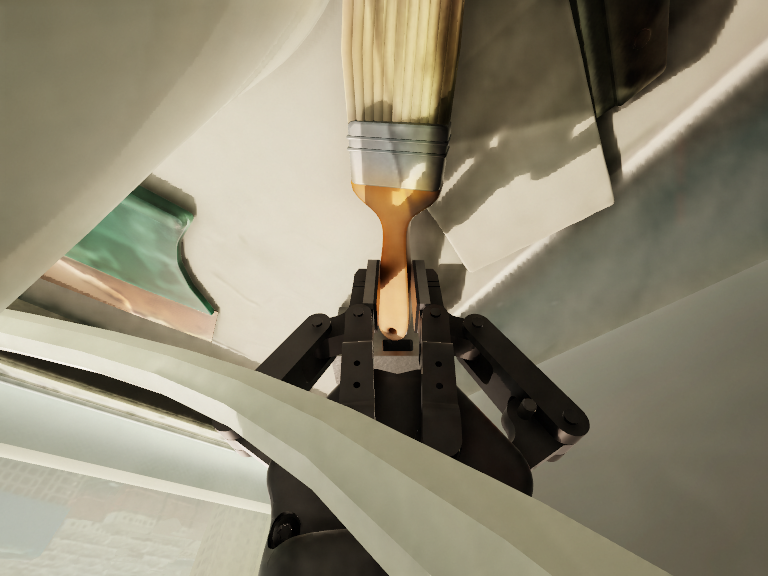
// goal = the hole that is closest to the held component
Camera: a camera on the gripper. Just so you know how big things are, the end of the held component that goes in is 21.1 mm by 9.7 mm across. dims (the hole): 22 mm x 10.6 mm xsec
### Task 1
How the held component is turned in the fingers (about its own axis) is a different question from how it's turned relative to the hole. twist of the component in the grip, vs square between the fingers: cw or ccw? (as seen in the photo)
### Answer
cw

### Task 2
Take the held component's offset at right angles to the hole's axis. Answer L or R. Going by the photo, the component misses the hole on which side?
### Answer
L

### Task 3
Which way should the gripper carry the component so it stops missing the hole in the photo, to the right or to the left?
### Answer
It should carry it to the right.

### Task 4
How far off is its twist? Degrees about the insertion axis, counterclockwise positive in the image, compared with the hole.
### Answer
-15

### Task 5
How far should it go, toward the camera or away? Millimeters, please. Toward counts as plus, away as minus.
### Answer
+7 mm

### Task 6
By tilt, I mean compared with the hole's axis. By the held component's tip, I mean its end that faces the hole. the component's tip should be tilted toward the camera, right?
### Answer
yes
